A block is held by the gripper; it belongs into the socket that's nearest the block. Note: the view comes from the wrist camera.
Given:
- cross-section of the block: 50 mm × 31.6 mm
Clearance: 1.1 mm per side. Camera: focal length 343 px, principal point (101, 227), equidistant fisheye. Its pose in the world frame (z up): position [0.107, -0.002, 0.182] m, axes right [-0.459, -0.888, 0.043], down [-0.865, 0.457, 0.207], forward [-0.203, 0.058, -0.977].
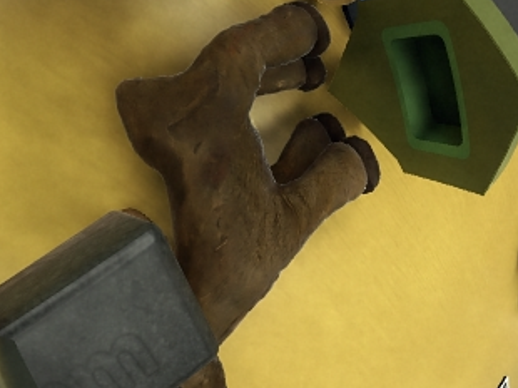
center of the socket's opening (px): (428, 90)
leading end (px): (172, 278)
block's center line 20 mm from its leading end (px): (118, 317)
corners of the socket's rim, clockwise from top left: (388, 40), (442, 33), (463, 147), (412, 138)
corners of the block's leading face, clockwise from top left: (118, 206), (160, 221), (224, 351), (178, 314)
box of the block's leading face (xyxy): [118, 206, 224, 351]
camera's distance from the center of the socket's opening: 19.0 cm
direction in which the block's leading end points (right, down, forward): [0.82, -0.55, 0.16]
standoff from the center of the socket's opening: 150.7 mm
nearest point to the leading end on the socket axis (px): (155, 246)
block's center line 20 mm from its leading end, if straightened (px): (113, 308)
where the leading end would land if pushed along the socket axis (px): (443, 109)
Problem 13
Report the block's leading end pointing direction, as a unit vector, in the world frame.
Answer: [0.07, -0.97, -0.23]
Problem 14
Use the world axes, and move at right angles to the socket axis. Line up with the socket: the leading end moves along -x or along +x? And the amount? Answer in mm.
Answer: 9.5 mm +x
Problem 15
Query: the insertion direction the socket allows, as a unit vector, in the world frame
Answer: [0.00, -1.00, 0.00]
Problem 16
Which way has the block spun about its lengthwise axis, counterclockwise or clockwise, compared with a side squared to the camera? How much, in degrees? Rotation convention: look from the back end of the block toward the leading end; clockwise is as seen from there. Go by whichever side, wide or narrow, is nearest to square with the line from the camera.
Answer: 32° clockwise
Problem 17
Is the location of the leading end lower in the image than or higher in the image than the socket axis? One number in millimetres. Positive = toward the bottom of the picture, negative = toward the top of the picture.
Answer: +11.3
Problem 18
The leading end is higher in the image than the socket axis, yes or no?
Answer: no
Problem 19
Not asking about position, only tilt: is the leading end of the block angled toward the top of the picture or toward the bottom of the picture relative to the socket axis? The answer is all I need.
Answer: up
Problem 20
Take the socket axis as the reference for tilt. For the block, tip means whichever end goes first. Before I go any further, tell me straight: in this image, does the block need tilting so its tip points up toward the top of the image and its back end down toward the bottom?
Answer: No
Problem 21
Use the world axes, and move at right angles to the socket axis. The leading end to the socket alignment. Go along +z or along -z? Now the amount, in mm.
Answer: 6.8 mm -z
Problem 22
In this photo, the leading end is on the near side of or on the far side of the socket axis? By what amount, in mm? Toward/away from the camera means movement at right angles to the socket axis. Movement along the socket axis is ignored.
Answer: 2.8 mm to the near side
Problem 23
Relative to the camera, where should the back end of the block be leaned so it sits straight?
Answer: Away from the camera
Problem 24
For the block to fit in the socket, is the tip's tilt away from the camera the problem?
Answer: Yes
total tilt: 14°
